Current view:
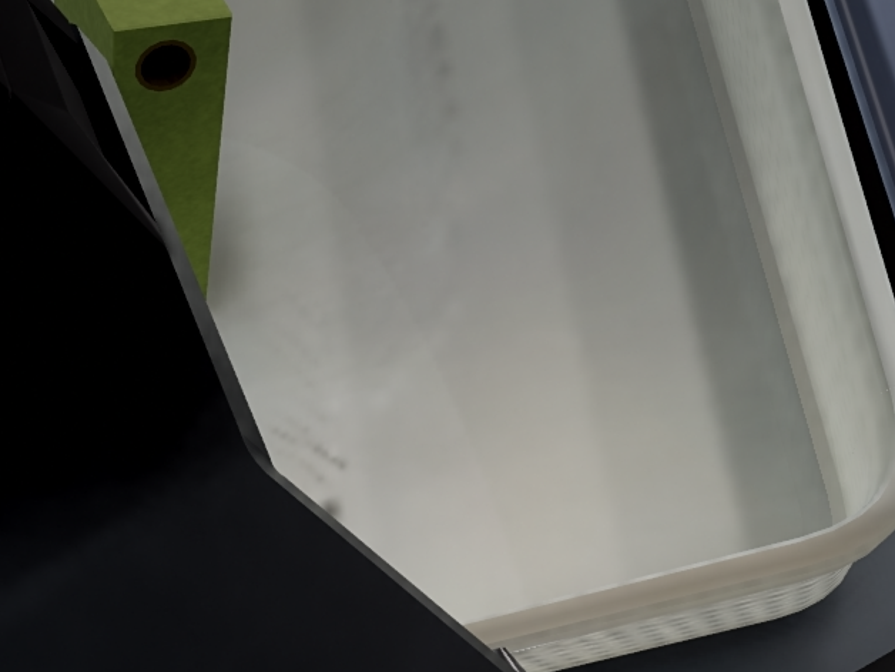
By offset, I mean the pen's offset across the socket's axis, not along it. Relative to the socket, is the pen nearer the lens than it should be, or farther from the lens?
Nearer
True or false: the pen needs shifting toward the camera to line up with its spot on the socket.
False
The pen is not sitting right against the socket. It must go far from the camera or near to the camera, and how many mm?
Far from the camera, by 2.0 mm.
